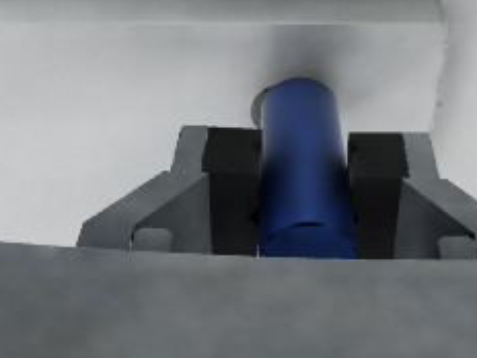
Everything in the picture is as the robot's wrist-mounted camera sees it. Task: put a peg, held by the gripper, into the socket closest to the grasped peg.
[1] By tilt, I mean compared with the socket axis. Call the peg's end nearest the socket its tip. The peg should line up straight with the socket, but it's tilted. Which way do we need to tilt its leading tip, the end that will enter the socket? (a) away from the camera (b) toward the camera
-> b
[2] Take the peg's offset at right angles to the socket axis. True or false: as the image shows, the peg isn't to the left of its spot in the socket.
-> True
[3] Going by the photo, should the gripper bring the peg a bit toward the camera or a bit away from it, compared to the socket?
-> A bit away from the camera, 4 mm.
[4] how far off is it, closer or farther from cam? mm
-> closer, 4 mm
